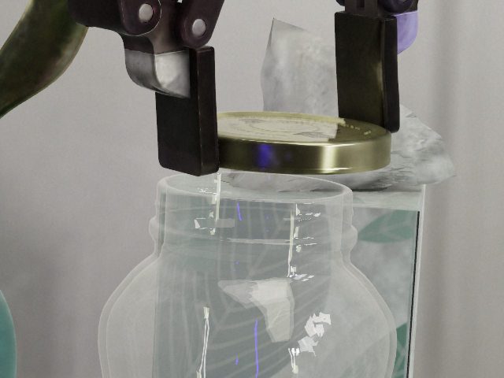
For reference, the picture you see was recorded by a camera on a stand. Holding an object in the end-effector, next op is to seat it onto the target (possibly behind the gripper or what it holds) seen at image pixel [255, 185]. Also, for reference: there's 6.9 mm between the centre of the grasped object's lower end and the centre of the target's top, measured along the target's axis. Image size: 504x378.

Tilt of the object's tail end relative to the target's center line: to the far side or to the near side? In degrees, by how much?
1° to the near side
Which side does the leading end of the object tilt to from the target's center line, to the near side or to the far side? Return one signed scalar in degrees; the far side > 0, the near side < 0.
1
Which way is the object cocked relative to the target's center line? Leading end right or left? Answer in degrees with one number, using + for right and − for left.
0
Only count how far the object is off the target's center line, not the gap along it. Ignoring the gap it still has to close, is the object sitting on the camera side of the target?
No
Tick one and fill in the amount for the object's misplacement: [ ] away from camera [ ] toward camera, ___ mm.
Away from camera, 15.5 mm
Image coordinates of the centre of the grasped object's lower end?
[281, 156]
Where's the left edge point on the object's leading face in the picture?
[172, 150]
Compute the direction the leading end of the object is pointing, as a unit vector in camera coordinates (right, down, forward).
[-0.05, 0.98, 0.17]
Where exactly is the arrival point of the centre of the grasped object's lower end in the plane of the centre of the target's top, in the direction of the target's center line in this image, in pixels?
[280, 178]
